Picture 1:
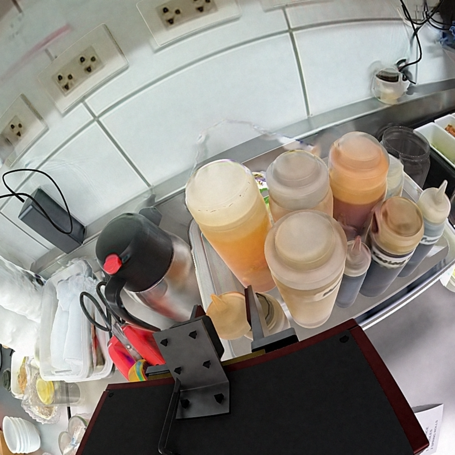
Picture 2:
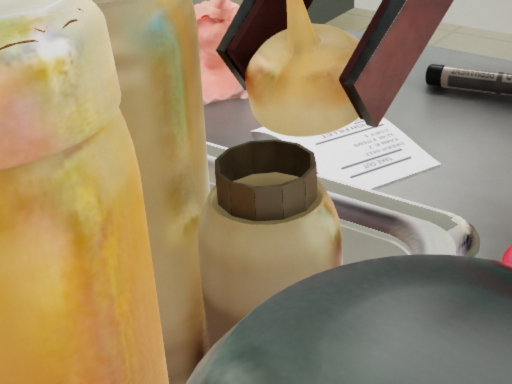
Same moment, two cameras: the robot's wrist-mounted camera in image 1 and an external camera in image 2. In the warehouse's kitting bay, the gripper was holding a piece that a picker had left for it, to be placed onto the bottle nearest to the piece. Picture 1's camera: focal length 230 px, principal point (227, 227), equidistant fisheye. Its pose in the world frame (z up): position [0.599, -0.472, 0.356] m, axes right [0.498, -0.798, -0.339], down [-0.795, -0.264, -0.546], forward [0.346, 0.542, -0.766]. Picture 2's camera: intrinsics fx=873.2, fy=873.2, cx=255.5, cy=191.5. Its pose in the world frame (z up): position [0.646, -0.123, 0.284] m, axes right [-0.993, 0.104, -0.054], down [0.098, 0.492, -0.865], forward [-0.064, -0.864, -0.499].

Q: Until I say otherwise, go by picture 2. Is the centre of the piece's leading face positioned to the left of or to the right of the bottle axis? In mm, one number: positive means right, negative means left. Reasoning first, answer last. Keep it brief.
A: Leading end at (312, 97), bottle at (265, 162)
Gap along the axis ≈ 24.1 mm
Pushed straight on, it lands at (314, 160)
Its miss has a component of 49.1 px right
Scale that way ≈ 2.83 px/mm
Offset = 49.1 / 2.83 = 17.3 mm
Answer: 17.3

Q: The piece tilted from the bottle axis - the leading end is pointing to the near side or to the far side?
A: Far side

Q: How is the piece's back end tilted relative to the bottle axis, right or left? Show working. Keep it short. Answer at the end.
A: Leading end at (312, 97)
30 mm back along its center line: (298, 22)
If it were straight, that would be at (310, 12)
The difference has a component of 12.8 px left
At about 3.14 px/mm, that's 12.8 / 3.14 = 4.1 mm
Its back end leans asin(4.1 / 30) = 8° that way, so its leading end points right
Answer: Left
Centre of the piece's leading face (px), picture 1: (233, 318)
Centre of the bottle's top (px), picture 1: (251, 309)
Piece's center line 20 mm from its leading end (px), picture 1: (223, 308)
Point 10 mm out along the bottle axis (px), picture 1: (249, 307)
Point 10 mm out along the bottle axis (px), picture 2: (263, 137)
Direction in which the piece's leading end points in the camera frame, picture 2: [0.19, 0.72, 0.67]
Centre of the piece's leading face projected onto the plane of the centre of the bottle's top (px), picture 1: (241, 323)

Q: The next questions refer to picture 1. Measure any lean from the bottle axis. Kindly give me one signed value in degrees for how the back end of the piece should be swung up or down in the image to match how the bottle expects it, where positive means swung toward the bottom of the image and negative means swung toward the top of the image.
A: +14°

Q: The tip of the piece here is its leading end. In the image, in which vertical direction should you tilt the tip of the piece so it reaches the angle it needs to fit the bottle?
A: Up
